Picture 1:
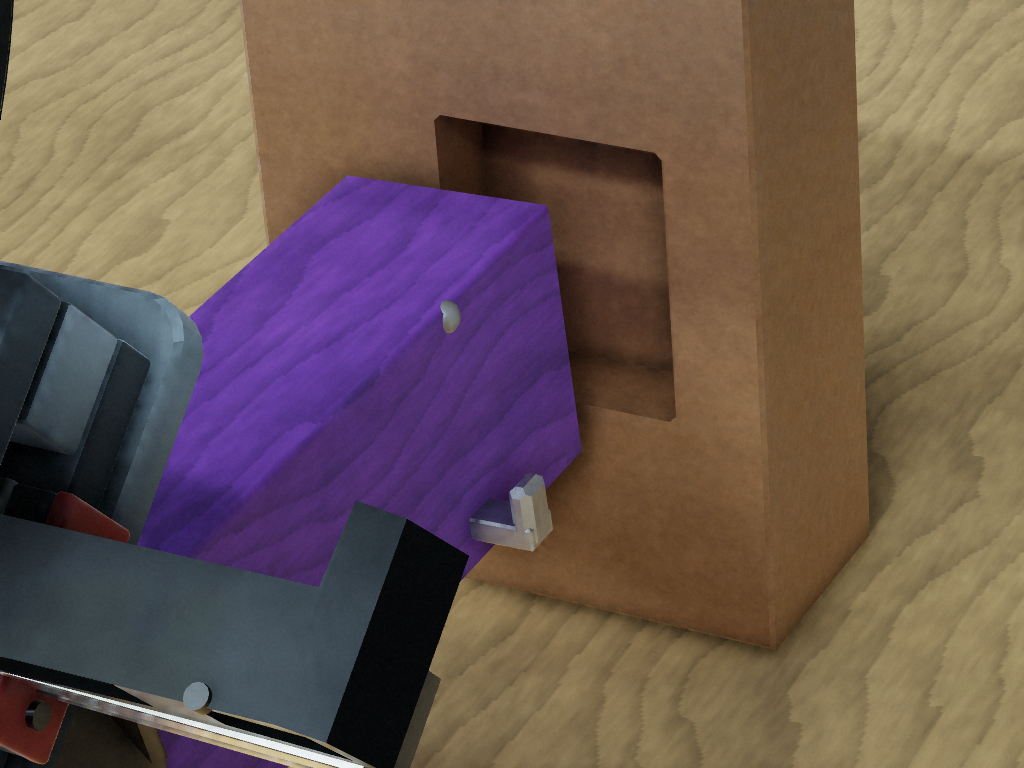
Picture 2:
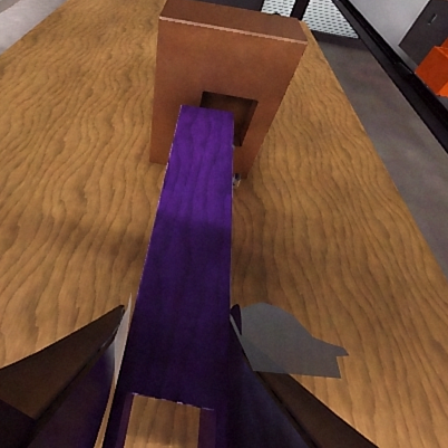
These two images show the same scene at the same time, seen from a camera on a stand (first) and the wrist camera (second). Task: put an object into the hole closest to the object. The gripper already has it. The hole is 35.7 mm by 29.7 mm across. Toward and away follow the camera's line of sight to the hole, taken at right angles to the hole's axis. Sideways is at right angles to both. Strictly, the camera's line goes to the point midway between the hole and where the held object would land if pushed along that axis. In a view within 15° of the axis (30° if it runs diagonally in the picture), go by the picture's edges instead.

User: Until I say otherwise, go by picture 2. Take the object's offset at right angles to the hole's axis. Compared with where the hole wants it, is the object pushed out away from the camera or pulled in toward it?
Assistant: Pushed out
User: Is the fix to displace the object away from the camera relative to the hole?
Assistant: No
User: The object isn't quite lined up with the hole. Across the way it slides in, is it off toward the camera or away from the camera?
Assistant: away
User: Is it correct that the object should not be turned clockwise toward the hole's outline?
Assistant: No
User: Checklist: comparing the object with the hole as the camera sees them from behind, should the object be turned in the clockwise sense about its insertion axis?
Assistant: Yes
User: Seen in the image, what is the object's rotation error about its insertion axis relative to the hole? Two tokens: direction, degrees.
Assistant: anticlockwise 3
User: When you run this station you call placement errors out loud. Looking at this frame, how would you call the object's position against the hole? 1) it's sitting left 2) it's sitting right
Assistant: 1
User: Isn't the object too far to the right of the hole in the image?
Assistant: No
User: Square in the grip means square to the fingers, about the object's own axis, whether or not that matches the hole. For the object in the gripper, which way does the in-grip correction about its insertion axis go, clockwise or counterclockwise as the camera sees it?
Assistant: clockwise
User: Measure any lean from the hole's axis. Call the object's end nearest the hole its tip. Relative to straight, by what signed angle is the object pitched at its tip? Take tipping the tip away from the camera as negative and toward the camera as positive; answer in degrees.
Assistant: +2°
